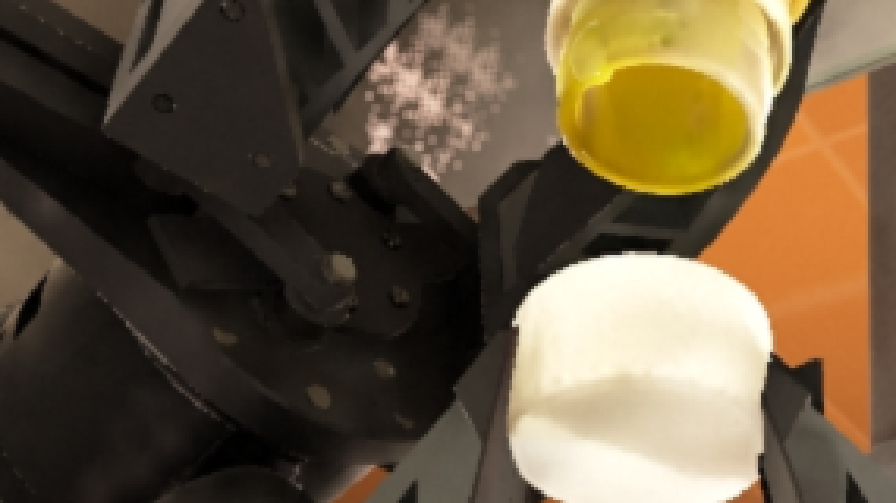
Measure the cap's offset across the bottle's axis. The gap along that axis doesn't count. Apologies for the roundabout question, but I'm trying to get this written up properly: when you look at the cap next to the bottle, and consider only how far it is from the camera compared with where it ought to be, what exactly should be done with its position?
Move it closer to the camera

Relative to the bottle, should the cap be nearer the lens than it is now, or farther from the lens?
Nearer

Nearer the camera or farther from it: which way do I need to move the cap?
Nearer the camera.

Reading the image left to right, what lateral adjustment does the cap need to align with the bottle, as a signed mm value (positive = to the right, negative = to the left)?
-1.1 mm

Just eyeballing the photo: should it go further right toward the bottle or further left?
It should go further left.

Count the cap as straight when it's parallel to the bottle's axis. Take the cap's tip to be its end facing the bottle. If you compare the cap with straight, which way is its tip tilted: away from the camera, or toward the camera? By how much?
Away from the camera, 7 degrees

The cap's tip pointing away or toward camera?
away

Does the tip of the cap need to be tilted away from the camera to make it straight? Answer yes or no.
no

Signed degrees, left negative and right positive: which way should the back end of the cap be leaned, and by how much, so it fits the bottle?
-4°

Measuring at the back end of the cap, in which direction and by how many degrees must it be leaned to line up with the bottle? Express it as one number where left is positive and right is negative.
+4°

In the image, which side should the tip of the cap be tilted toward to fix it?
Right
